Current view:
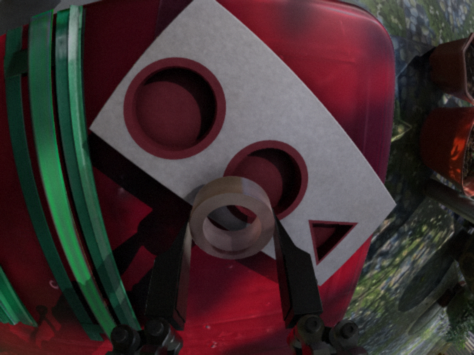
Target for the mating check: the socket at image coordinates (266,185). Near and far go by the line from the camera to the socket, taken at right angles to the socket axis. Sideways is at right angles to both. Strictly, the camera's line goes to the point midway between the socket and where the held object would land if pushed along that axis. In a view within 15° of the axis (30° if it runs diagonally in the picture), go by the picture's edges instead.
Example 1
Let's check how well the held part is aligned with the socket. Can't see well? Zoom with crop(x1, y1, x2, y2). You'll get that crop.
crop(100, 40, 370, 310)
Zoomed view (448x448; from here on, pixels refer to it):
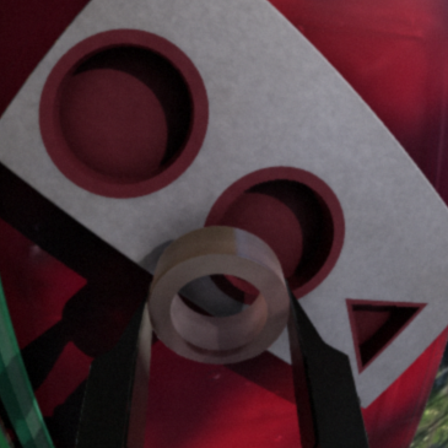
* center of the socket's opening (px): (276, 241)
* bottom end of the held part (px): (218, 283)
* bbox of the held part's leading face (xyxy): [154, 225, 282, 331]
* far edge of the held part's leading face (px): (246, 326)
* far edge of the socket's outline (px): (300, 287)
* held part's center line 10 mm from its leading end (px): (218, 301)
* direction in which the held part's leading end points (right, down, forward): [-0.02, -0.44, 0.90]
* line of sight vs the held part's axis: 33.7°
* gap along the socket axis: 8.4 mm
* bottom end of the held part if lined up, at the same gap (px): (284, 250)
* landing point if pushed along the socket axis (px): (214, 272)

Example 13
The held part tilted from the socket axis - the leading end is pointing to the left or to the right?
right

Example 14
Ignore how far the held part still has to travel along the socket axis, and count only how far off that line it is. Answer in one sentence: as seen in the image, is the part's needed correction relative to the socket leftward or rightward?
Its needed correction is rightward.

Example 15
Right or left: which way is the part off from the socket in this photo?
It's off to the left.
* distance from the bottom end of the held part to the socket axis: 24.0 mm
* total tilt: 11.1°
